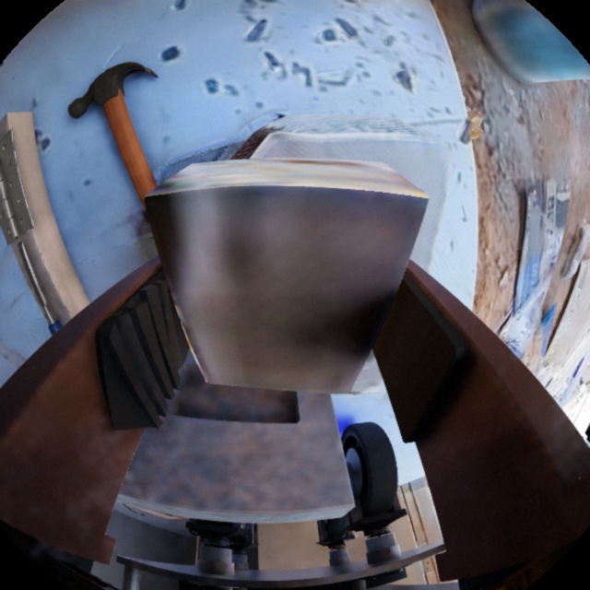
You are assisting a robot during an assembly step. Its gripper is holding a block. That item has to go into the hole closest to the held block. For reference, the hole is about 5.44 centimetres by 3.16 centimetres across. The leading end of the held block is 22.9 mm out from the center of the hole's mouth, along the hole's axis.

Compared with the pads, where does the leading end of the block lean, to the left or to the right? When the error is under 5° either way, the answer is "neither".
neither
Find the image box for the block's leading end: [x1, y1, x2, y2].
[208, 331, 351, 394]
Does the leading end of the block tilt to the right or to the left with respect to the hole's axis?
Right
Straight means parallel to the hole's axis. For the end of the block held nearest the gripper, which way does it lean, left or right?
left
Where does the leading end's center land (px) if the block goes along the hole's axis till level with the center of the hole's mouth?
(279, 399)
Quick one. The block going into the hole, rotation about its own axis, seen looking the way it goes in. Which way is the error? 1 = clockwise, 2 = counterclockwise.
1
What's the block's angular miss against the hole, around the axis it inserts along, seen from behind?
4 degrees clockwise
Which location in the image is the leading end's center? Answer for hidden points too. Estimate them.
(280, 362)
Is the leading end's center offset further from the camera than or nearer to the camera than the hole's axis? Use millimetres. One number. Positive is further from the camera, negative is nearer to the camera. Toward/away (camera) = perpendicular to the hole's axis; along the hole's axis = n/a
-5
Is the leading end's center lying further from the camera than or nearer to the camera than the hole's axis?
Nearer
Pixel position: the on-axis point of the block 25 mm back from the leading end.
(281, 313)
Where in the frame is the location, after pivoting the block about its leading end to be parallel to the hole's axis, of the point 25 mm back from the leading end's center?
(283, 304)
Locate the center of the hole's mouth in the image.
(234, 392)
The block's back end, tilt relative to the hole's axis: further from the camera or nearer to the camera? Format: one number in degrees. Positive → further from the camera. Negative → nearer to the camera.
-10
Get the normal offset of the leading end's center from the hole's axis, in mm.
20
